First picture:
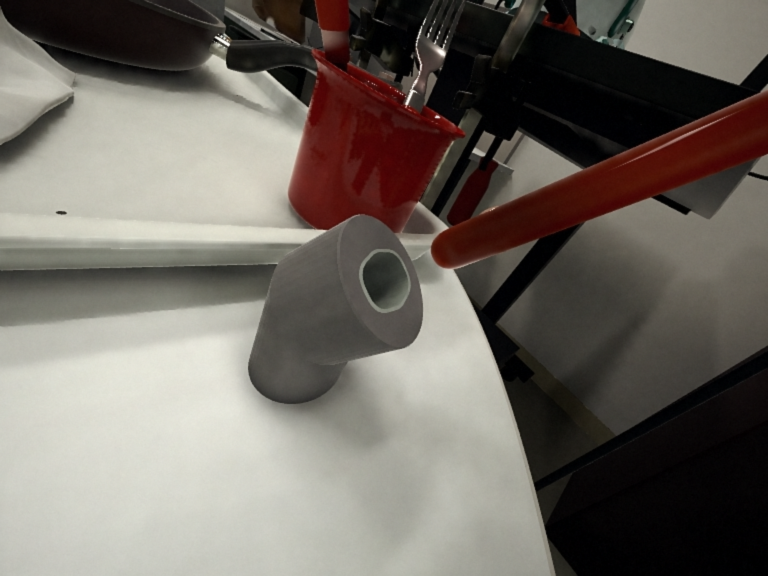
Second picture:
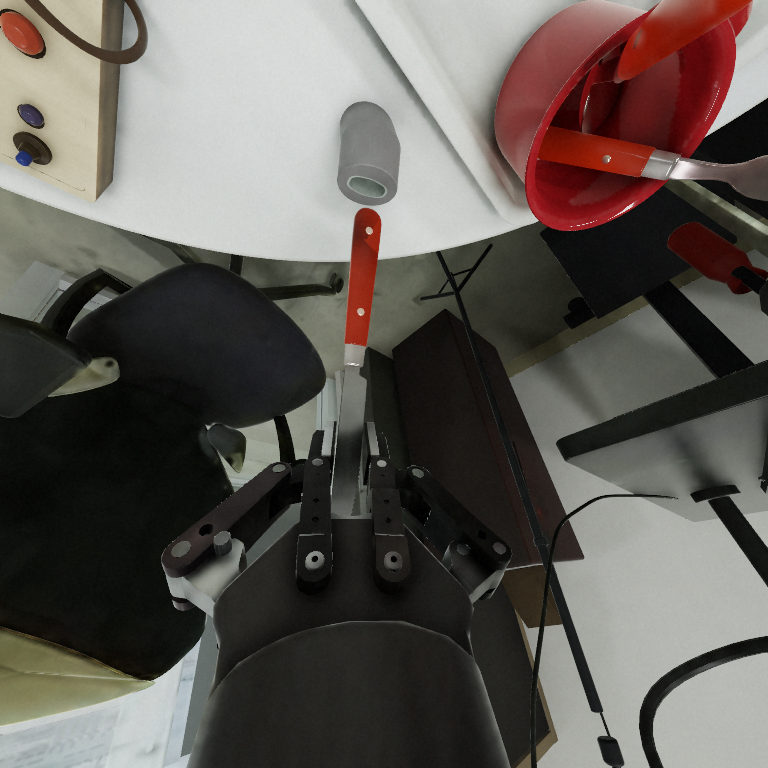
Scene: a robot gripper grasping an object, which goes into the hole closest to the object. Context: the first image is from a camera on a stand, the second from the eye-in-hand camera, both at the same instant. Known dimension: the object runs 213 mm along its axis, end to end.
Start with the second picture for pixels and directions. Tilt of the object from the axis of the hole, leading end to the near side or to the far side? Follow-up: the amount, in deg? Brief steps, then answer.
If it were straight, the object would be seen about 59° from end-on
It's seen about 59° from end-on
Its tail end leans 59 - 59 = 0°
Answer: 0 degrees
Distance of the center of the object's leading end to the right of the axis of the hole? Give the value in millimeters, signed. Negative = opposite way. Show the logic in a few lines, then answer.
Leading end at (369,209), hole at (367,187)
Gap along the axis ≈ 14.1 mm
Pushed straight in, it lands at (371,187)
Its miss has a component of 3.7 px right
Scale that way ≈ 1.59 px/mm
Offset = 3.7 / 1.59 = 2.3 mm
Answer: 2.3
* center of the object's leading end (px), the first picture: (434,255)
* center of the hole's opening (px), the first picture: (388,278)
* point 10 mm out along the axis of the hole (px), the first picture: (419,266)
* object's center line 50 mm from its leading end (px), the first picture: (698,148)
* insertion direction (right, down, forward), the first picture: [-0.80, 0.30, 0.52]
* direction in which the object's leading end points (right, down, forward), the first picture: [-0.79, 0.30, 0.53]
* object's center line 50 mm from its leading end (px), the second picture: (361,287)
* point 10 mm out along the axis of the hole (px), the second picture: (365,202)
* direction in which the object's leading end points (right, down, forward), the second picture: [0.10, -0.99, 0.04]
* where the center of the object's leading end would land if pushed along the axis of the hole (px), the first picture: (389,273)
